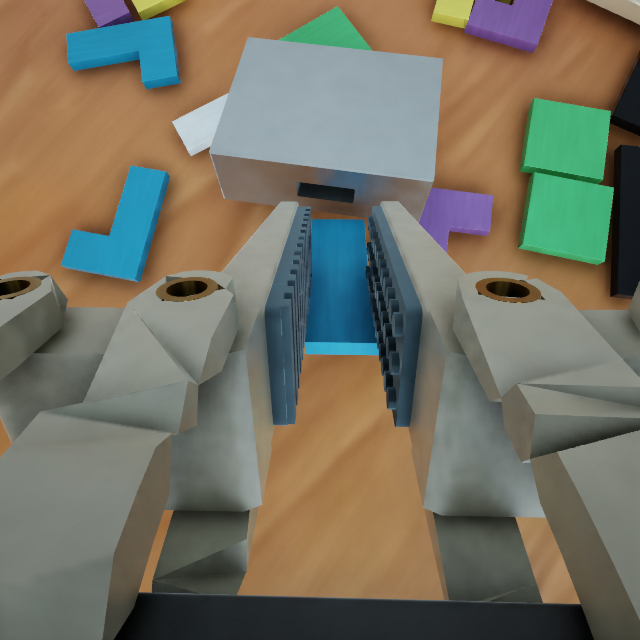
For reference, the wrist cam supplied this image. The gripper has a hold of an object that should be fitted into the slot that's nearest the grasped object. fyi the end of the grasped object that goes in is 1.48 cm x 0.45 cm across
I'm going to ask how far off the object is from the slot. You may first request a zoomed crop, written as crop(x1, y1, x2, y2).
crop(210, 70, 530, 390)
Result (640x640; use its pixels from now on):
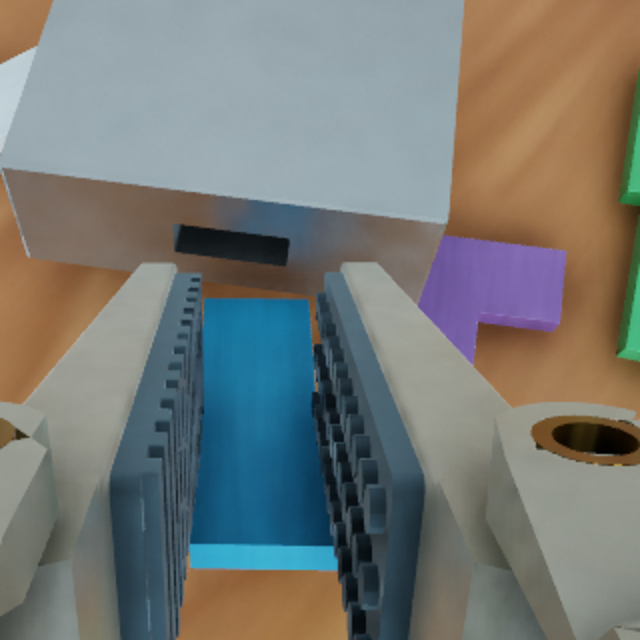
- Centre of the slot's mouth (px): [230, 245]
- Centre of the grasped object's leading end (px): [256, 311]
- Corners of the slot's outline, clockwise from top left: [172, 223], [289, 238], [286, 266], [174, 252]
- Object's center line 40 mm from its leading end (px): [257, 524]
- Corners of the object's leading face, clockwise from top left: [204, 297], [309, 298], [306, 324], [205, 323]
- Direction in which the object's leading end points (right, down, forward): [0.02, -0.74, 0.67]
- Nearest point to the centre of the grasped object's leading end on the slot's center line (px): [223, 280]
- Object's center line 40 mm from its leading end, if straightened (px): [210, 574]
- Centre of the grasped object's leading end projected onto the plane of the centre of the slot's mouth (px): [262, 277]
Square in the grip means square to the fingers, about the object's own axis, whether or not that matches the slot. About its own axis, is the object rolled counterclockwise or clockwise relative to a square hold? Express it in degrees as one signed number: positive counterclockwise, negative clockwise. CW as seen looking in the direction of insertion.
-1
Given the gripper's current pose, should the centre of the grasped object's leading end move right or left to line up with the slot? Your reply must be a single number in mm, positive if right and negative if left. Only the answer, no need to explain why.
-5.3
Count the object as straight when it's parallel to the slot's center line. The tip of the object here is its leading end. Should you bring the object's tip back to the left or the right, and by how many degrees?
The right, 6°
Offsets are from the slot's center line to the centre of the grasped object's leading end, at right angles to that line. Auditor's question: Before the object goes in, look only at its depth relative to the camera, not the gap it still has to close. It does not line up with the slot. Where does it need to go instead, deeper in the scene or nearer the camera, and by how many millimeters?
Nearer the camera, 5.6 mm
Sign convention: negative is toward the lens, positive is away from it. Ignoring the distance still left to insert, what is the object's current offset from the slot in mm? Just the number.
5.6
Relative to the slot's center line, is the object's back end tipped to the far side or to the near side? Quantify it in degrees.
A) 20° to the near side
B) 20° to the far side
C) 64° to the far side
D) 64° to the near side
A
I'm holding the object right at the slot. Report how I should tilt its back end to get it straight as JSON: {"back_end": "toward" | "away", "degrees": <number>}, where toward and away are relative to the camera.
{"back_end": "away", "degrees": 20}
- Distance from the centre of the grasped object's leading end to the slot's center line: 7.7 mm
